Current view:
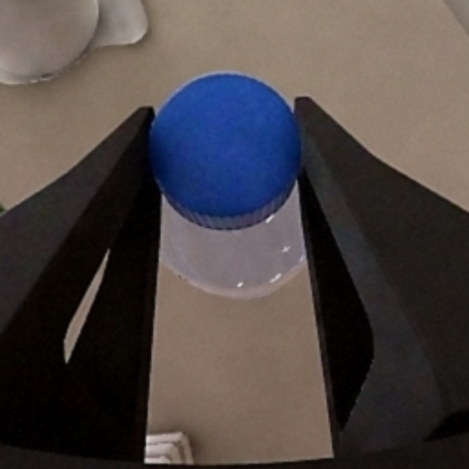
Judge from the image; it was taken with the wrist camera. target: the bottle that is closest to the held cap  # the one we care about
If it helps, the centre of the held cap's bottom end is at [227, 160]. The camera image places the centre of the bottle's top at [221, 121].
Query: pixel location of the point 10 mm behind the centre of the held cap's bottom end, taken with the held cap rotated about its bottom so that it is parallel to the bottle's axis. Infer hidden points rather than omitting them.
[224, 144]
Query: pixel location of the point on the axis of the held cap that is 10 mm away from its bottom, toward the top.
[224, 145]
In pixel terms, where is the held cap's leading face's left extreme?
[156, 172]
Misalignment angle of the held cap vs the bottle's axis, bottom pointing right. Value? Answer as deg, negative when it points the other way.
0
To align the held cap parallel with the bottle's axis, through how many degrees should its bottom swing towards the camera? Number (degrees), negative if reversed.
1
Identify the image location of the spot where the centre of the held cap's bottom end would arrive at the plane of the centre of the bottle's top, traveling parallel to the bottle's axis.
[228, 166]
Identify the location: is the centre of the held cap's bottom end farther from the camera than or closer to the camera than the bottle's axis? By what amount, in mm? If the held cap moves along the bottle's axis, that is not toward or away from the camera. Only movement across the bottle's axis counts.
Closer, 10.5 mm
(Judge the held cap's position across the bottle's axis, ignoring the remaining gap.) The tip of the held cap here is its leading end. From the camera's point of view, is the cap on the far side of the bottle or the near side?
The near side
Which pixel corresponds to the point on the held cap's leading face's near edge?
[239, 230]
